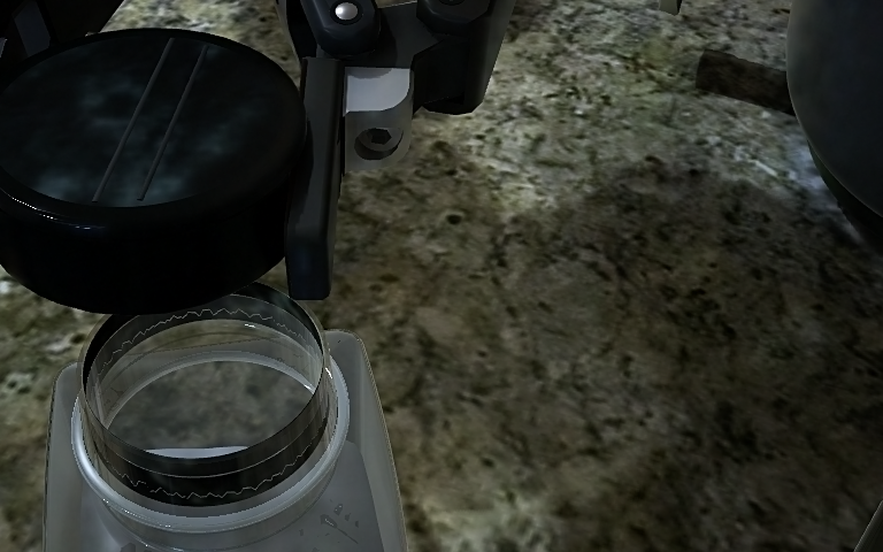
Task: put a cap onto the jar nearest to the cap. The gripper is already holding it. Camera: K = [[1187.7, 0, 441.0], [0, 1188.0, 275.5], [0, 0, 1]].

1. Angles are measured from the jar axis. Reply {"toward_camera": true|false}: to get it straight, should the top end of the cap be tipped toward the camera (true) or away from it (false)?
{"toward_camera": true}
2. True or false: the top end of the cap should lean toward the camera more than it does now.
True
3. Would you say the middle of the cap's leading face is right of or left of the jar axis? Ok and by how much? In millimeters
4.7 mm left
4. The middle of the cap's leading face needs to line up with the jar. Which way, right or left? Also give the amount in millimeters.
4.7 mm right
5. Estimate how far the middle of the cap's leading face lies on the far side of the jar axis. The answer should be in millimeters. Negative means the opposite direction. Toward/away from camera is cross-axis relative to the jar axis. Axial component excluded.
5.9
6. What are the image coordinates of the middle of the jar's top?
[204, 360]
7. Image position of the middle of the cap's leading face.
[152, 205]
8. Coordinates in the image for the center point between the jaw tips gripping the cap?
[128, 274]
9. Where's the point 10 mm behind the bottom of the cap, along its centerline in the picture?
[145, 160]
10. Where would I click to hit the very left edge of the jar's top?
[74, 383]
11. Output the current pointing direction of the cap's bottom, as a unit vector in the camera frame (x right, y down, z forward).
[-0.05, 0.72, 0.69]
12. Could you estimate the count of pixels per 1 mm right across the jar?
5.3
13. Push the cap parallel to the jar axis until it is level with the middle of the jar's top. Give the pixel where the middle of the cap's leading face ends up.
[176, 342]
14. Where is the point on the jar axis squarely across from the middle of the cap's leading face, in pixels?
[183, 224]
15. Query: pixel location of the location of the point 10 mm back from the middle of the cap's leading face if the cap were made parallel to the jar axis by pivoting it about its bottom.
[144, 161]
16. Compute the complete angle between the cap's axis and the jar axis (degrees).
2
